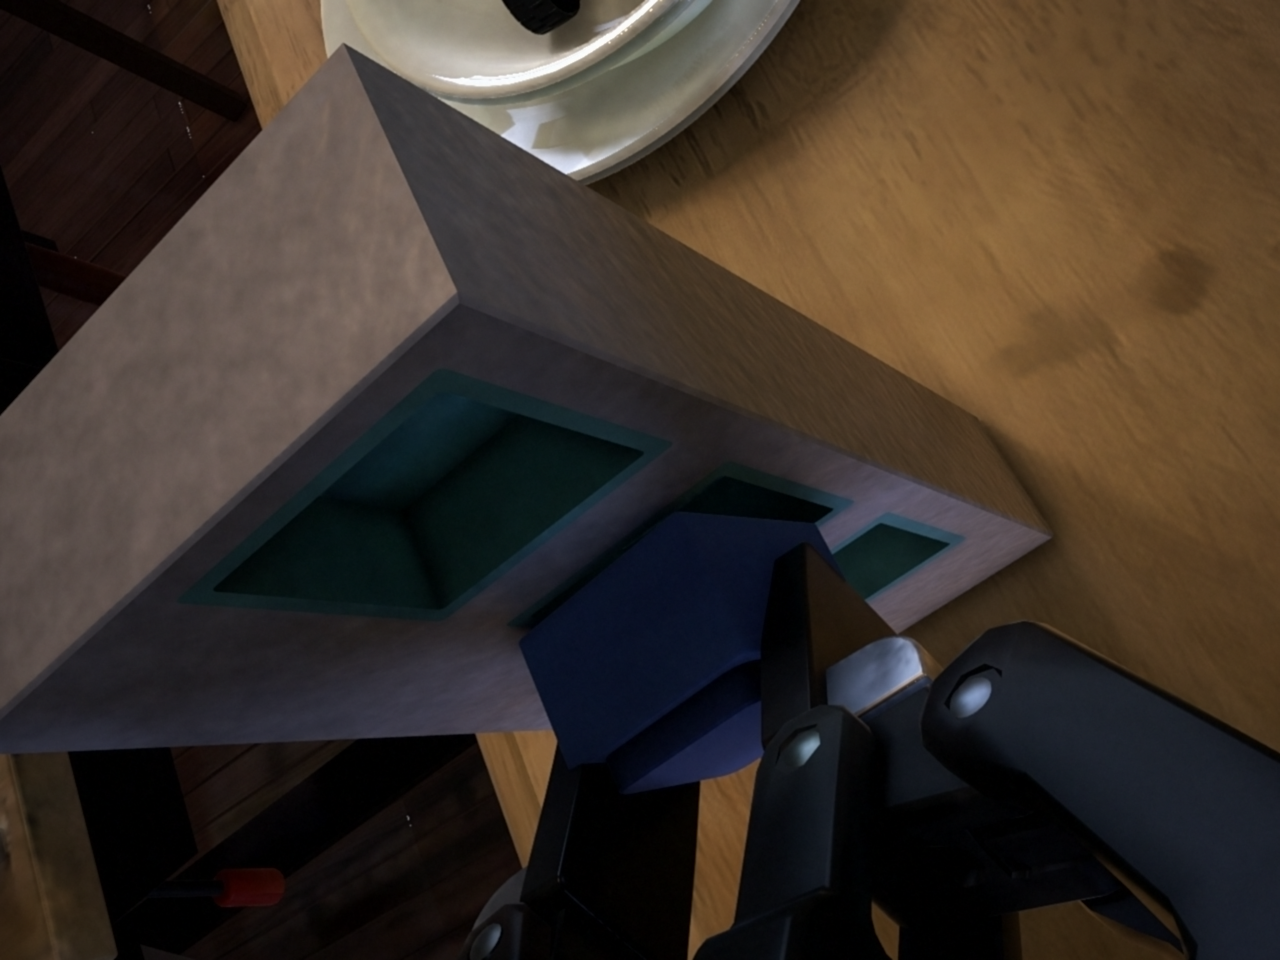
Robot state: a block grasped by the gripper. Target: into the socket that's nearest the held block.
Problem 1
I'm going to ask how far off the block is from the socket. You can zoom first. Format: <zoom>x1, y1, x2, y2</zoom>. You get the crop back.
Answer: <zoom>330, 270, 960, 900</zoom>
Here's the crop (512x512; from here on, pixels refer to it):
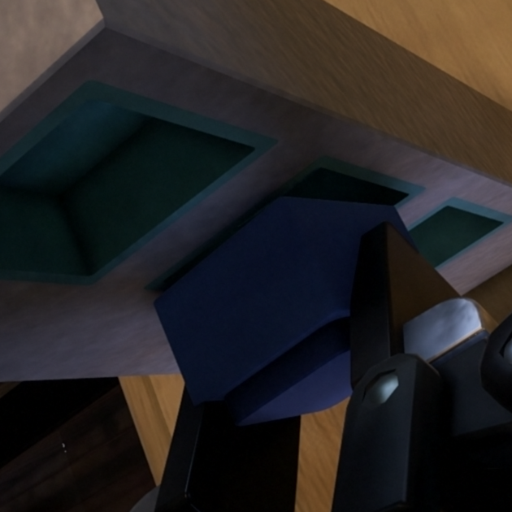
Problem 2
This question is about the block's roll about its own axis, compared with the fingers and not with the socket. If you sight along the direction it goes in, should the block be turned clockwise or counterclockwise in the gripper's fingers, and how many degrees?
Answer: Clockwise, 9 degrees
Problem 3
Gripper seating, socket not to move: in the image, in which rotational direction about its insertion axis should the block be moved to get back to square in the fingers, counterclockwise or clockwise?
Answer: Clockwise
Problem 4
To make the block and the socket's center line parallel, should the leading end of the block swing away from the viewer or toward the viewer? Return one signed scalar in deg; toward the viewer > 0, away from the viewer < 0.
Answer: 0
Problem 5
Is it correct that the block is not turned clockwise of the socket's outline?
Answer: Yes
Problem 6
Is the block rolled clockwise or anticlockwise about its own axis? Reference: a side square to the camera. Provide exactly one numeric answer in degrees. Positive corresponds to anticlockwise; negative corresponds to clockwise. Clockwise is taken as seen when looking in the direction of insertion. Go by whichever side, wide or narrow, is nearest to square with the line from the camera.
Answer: +34
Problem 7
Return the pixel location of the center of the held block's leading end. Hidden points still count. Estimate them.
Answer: (275, 252)
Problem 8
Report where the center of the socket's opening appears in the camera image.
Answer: (291, 236)
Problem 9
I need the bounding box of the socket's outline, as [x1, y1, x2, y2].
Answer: [161, 166, 410, 290]
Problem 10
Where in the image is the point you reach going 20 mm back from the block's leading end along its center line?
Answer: (327, 360)
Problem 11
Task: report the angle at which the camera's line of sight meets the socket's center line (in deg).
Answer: 70°
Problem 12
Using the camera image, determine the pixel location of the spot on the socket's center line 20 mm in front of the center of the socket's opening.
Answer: (344, 342)
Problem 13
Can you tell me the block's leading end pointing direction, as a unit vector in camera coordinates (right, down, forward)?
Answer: [-0.39, -0.82, 0.41]
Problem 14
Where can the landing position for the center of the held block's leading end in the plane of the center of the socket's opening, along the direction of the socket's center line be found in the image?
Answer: (272, 244)
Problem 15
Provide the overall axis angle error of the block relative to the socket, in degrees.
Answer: 1°
